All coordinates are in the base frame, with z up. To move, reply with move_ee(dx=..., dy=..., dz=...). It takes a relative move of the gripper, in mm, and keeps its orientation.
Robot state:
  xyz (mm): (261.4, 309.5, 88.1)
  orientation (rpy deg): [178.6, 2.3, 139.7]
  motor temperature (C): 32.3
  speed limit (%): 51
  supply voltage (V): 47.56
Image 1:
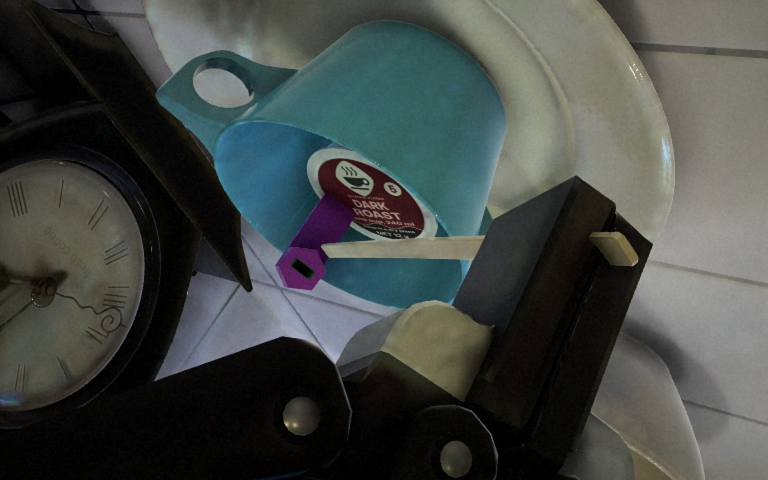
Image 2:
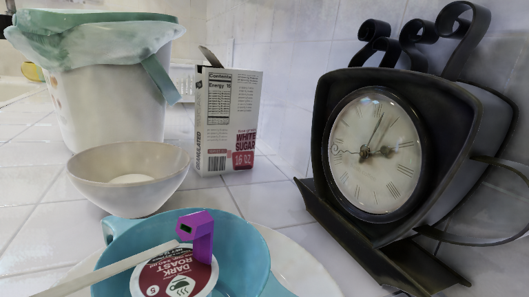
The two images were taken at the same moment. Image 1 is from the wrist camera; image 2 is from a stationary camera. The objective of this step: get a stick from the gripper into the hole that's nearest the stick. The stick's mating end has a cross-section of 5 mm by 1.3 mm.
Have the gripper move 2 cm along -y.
move_ee(dx=0.0, dy=-20.0, dz=0.0)
